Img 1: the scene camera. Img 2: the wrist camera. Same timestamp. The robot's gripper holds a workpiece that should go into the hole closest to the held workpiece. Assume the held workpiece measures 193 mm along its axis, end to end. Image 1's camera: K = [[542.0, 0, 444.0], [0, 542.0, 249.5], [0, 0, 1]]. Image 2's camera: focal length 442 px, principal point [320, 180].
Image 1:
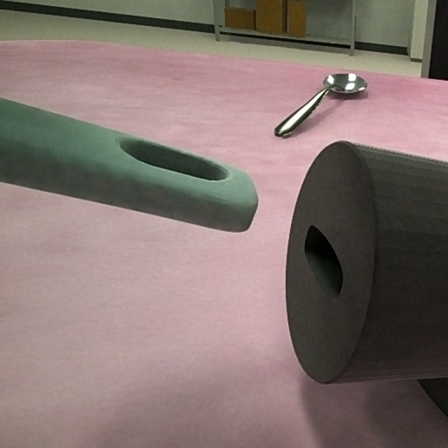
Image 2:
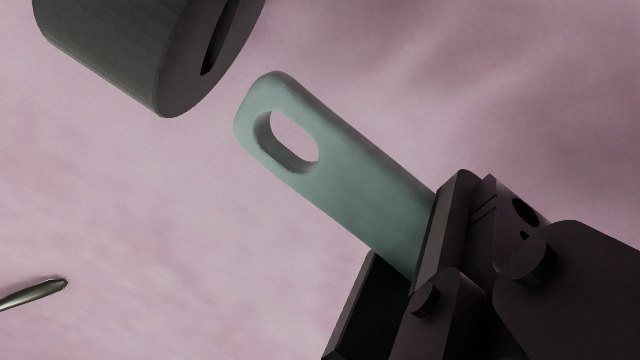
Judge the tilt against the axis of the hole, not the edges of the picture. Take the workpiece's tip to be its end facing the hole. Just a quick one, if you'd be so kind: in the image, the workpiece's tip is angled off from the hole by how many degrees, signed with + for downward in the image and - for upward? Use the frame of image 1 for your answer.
+8°
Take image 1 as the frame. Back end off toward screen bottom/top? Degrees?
Toward screen top, 8°
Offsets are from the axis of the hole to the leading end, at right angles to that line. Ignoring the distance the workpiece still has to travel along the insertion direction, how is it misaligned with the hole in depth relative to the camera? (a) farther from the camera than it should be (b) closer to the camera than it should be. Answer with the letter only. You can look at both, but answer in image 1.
a
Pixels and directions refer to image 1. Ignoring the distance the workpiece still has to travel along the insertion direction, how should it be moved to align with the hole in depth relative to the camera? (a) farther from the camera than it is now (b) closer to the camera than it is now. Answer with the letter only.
b
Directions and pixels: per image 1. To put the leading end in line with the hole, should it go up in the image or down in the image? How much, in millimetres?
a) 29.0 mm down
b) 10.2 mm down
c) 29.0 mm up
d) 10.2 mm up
b
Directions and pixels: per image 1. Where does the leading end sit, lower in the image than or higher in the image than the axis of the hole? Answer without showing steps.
Higher
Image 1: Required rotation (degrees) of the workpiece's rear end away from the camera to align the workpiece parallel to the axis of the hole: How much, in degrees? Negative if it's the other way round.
4
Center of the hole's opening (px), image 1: [322, 260]
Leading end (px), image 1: [250, 200]
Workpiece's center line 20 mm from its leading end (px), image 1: [131, 169]
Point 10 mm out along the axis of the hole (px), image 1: [271, 257]
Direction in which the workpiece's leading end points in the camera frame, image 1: [0.77, 0.21, 0.60]
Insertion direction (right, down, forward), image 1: [0.83, 0.08, 0.55]
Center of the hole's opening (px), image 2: [219, 35]
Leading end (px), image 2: [246, 100]
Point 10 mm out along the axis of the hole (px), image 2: [254, 59]
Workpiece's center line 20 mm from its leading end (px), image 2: [312, 153]
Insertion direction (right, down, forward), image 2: [-0.83, -0.56, -0.05]
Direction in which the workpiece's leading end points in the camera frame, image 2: [-0.78, -0.62, 0.08]
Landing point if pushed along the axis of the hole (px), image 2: [193, 65]
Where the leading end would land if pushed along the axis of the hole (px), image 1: [324, 209]
